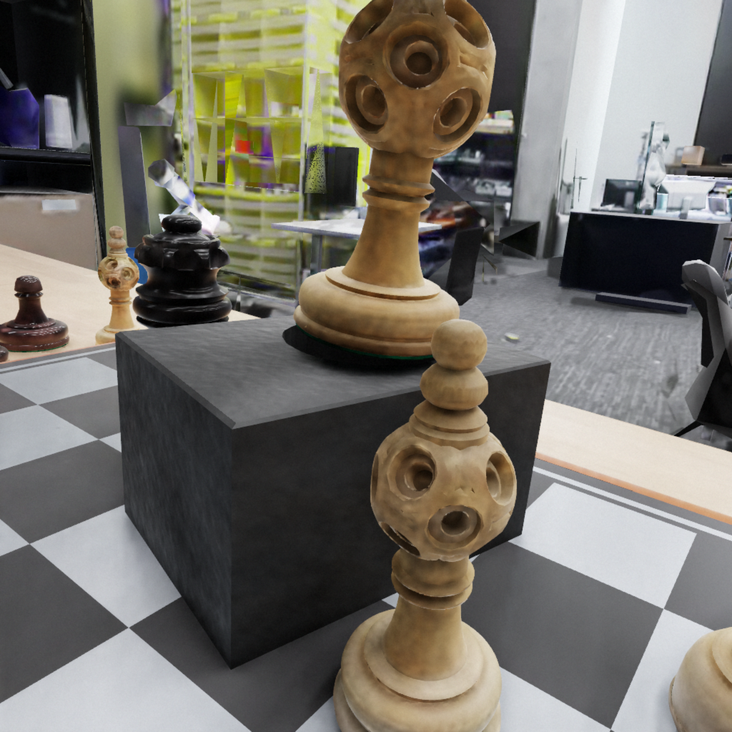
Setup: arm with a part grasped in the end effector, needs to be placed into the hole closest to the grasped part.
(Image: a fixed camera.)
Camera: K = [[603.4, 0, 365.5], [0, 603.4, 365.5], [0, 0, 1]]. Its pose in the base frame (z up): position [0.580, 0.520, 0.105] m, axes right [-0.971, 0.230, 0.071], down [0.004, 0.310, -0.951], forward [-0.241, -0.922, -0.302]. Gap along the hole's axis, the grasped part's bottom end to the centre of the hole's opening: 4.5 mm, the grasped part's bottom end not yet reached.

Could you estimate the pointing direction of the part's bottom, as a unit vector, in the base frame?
[0.07, -0.05, -1.00]
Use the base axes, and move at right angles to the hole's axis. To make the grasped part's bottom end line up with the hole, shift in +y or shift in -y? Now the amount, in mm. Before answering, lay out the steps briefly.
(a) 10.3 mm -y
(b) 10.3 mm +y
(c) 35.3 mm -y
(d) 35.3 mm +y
Move right ≈ -1.7 mm, along [-0.97, 0.26, 0.00]
Move away from the camera ≈ 10.2 mm, along [-0.26, -0.97, 0.00]
y: -1.7 × 0.26 + 10.2 × -0.97 = -10.3 mm
=> a
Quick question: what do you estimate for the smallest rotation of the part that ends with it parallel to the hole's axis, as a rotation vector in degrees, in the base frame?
[3, 4, 0]
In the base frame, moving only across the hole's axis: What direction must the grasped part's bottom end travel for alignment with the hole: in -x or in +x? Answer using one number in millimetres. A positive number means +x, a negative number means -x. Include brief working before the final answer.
Move right ≈ -1.7 mm, along [-0.97, 0.26, 0.00]
Move away from the camera ≈ 10.2 mm, along [-0.26, -0.97, 0.00]
x: -1.7 × -0.97 + 10.2 × -0.26 = -1.0 mm
=> -1.0
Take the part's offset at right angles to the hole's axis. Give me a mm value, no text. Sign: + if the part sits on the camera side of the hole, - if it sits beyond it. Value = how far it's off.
10.2
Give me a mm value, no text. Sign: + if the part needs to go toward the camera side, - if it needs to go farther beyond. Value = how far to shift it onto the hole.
-10.2
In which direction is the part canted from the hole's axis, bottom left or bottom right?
Left
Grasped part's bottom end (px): (374, 332)
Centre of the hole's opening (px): (366, 339)
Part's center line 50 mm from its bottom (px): (412, 92)
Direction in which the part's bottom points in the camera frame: [-0.15, 0.93, 0.33]
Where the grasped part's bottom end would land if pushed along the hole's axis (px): (372, 351)
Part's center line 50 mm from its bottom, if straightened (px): (392, 91)
